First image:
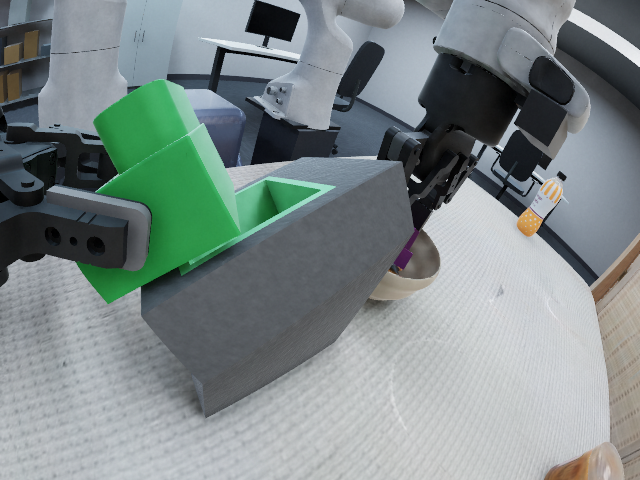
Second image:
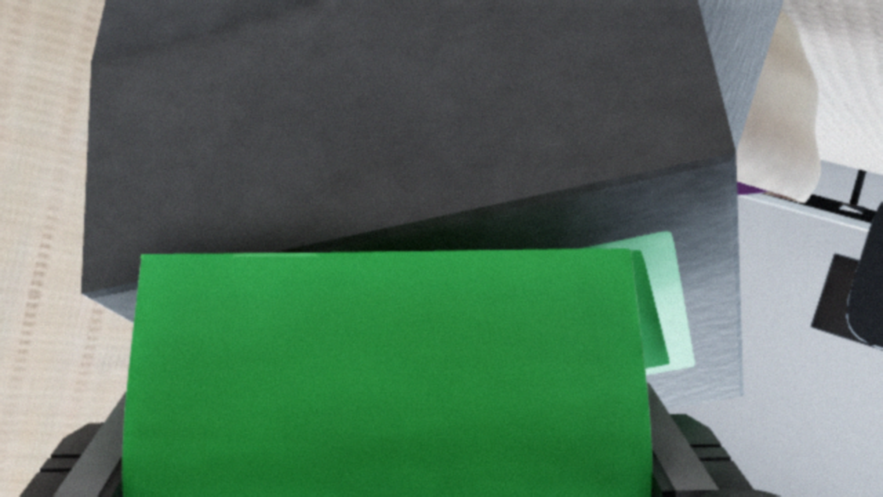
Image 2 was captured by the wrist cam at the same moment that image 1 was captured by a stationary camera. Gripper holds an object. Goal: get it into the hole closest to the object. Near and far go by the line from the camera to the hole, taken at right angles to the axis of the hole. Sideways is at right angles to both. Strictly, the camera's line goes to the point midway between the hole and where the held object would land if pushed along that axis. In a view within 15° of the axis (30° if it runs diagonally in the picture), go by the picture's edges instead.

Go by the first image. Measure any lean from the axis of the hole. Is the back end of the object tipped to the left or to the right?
left
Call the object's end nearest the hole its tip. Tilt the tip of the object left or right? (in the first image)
Left
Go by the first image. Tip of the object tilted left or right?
Right
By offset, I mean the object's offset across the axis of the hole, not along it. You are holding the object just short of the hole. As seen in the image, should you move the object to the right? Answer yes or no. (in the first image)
Yes
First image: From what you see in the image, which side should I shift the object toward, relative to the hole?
The right
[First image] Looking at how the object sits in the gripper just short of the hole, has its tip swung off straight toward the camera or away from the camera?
Its tip has swung 4° away from the camera.
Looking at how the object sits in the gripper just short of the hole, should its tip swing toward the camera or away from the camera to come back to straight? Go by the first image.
Its tip should swing 4° toward the camera.
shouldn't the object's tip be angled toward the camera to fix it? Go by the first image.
yes
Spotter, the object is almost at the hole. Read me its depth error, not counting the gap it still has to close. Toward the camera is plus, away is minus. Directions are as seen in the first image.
+10.4 mm
